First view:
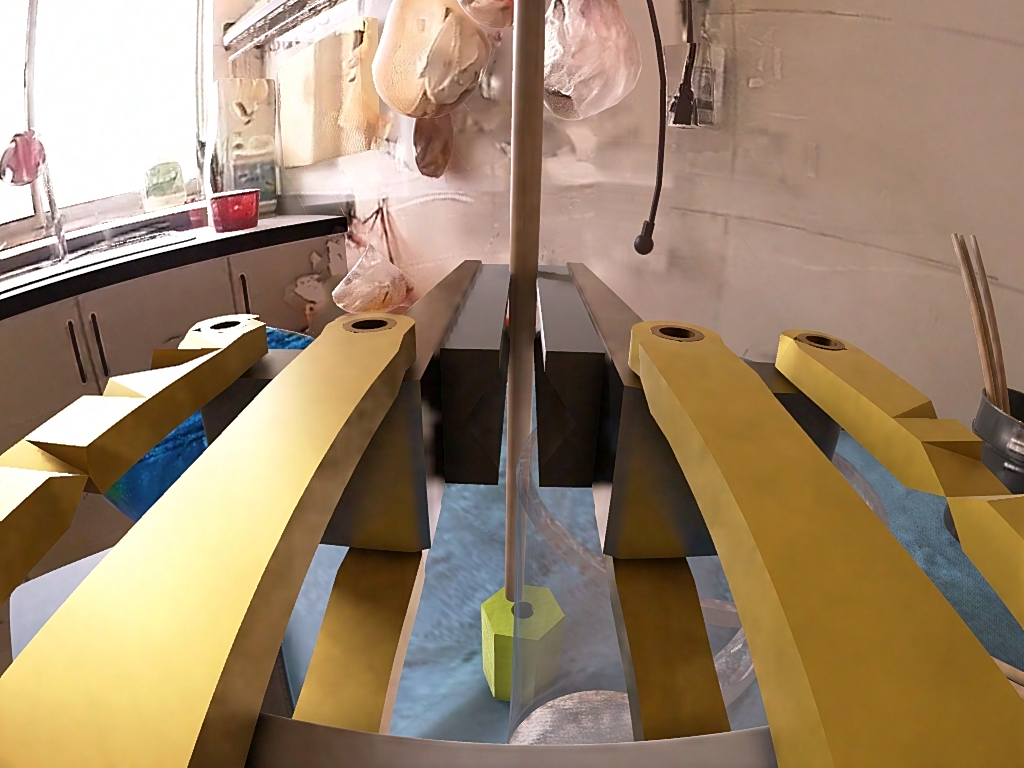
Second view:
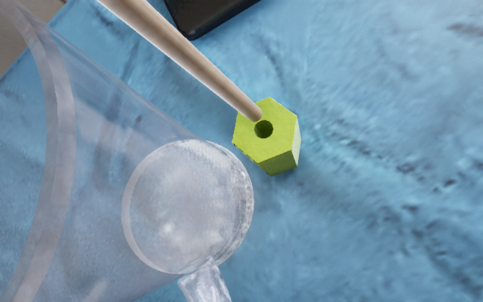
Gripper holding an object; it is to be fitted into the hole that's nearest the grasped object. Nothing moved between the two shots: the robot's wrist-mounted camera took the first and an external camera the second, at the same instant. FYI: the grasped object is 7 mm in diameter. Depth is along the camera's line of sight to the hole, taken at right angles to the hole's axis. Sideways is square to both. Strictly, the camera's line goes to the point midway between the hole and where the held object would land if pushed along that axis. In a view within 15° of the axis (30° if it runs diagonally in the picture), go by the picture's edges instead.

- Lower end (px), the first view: (513, 595)
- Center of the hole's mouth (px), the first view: (522, 610)
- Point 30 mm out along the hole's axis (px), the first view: (525, 555)
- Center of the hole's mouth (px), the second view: (263, 129)
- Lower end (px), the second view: (255, 115)
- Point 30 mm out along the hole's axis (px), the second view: (250, 107)
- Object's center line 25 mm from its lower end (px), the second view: (231, 94)
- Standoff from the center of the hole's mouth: 10 mm
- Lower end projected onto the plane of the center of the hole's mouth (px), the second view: (259, 122)
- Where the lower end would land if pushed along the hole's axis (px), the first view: (513, 613)
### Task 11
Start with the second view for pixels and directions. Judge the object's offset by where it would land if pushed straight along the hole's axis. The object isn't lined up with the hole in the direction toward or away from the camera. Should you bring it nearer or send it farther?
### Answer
Nearer
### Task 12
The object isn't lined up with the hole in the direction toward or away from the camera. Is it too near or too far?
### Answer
Too far
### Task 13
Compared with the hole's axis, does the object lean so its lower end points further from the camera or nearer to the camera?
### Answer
Nearer
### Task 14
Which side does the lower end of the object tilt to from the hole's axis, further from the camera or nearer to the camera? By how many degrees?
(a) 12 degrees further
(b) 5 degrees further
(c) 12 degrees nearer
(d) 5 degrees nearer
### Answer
d
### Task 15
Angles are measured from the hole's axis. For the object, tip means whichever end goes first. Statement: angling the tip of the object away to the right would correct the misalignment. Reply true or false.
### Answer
false
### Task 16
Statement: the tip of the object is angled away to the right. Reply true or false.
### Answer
true
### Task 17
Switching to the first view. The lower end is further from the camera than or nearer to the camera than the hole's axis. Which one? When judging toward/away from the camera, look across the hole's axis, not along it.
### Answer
Nearer
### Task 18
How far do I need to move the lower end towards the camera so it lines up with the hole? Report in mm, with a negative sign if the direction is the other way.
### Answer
-2
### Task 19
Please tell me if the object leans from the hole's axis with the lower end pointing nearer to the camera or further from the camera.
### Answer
Further
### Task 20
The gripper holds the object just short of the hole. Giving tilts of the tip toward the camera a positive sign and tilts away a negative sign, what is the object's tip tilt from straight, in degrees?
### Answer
-10°
